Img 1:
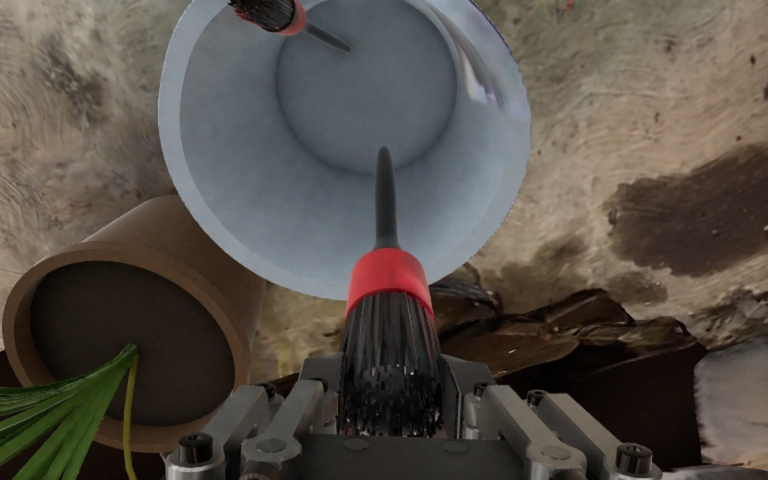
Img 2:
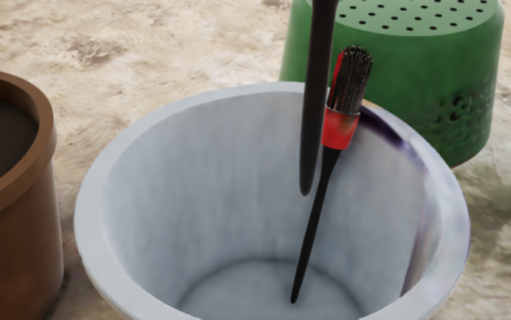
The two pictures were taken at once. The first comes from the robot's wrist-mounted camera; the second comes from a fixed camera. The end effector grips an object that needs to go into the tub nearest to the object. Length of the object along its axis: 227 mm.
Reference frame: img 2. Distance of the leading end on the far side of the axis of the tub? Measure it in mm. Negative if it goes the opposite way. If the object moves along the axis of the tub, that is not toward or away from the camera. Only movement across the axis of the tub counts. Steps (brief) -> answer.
Img 2: leading end at (304, 193), tub at (273, 190)
Img 1: leading end at (383, 149), tub at (342, 141)
Let g be the gap along the axis, d the offset away from img 2's camera, and s the offset to the right in img 2
s ≈ 17.7 mm
In img 2 it looks -1.0 mm out along the axis: 0.75 g + 0.66 d - 0.02 s = -1.0
In img 1 it looks 24.5 mm across the axis (right is positive): -0.97 d + 0.23 s = 24.5
Solving: g = 17.7 mm, d = -21.1 mm
Answer: -21.1

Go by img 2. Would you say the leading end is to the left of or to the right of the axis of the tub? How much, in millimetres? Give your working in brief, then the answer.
Leading end at (304, 193), tub at (273, 190)
Gap along the axis ≈ 17.5 mm
Pushed straight in, it lands at (303, 216)
Its miss has a component of 30.7 px to the right
Scale that way ≈ 1.73 px/mm
Offset = 30.7 / 1.73 = 17.7 mm
Answer: 17.7 mm right

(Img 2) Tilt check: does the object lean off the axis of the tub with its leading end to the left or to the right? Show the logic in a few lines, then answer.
Leading end at (304, 193)
50 mm back along its center line: (312, 124)
If it were straight, that would be at (309, 117)
The difference has a component of 2.8 px to the right
At about 2.04 px/mm, that's 2.8 / 2.04 = 1.4 mm
Its back end leans asin(1.4 / 50) = 2° that way, so its leading end points to the left
Answer: Left

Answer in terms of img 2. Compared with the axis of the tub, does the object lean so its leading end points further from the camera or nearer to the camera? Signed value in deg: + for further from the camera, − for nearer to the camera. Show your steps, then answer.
Leading end at (304, 193)
50 mm back along its center line: (312, 124)
If it were straight, that would be at (309, 117)
The difference has a component of 5.8 px nearer to the camera
At about 1.16 px/mm, that's 5.8 / 1.16 = 5.0 mm
Its back end leans asin(5.0 / 50) = 6° that way, so its leading end points further from the camera
Answer: 6
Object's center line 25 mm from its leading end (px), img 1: (384, 166)
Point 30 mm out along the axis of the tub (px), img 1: (334, 158)
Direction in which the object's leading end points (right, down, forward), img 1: [-0.01, -0.49, 0.87]
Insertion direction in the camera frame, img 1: [0.08, -0.45, 0.89]
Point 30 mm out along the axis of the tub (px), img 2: (274, 150)
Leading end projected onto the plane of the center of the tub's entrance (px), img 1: (386, 140)

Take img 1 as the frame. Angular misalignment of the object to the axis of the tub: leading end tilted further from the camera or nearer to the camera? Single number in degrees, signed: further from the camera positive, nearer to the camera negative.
0
